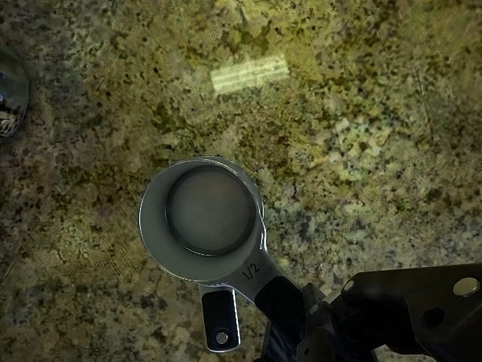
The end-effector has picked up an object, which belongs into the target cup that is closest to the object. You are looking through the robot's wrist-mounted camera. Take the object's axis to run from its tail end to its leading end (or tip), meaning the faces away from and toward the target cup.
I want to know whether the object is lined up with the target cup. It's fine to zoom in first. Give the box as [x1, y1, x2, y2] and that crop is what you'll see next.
[100, 100, 340, 340]
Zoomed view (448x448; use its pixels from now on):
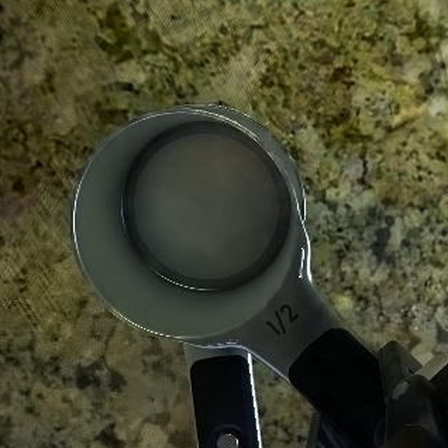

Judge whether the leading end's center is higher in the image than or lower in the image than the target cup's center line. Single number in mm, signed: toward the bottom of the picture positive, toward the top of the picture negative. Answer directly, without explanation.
-2.4

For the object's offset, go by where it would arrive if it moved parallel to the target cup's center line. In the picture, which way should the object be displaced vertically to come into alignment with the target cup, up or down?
Down

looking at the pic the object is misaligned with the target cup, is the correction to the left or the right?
to the left

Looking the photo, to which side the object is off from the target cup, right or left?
Right

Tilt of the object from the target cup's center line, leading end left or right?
Right

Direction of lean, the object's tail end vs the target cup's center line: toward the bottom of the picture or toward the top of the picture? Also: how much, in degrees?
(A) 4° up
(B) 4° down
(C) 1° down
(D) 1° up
B

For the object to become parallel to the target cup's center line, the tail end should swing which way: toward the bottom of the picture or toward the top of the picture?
Up
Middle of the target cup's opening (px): [199, 208]
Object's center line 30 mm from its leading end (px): [185, 223]
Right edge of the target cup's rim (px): [302, 208]
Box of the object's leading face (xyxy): [121, 119, 292, 292]
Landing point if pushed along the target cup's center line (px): [210, 202]
